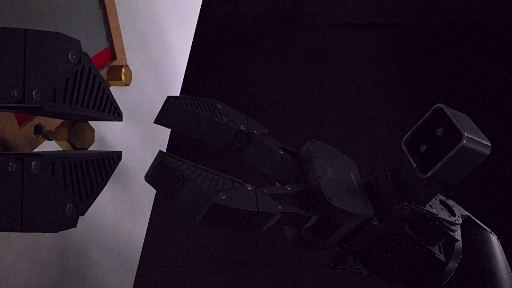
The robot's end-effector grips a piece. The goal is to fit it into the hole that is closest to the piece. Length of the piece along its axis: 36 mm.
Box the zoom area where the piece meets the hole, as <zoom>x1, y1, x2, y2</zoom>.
<zoom>30, 70, 130, 170</zoom>
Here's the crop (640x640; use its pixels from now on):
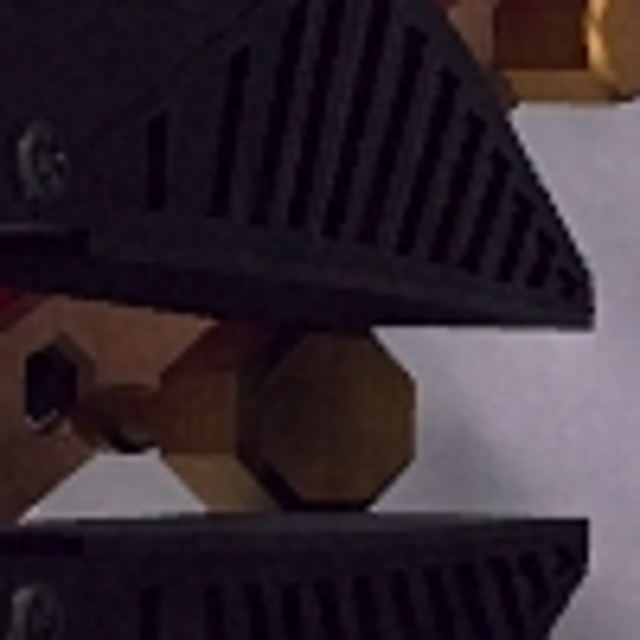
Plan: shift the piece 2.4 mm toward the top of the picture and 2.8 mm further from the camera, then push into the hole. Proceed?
Not yet. Swing the piece's rear end 26.0° further from the camera, pivoting on its leading end. Then make that move, and slide it straight in.
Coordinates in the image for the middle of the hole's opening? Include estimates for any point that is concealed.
(60, 389)
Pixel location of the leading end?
(84, 418)
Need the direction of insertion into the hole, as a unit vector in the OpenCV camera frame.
[-0.99, -0.04, 0.15]
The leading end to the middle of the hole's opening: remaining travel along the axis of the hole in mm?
4.3 mm
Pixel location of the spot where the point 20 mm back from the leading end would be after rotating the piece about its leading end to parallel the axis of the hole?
(303, 426)
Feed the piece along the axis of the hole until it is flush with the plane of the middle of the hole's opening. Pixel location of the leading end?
(37, 417)
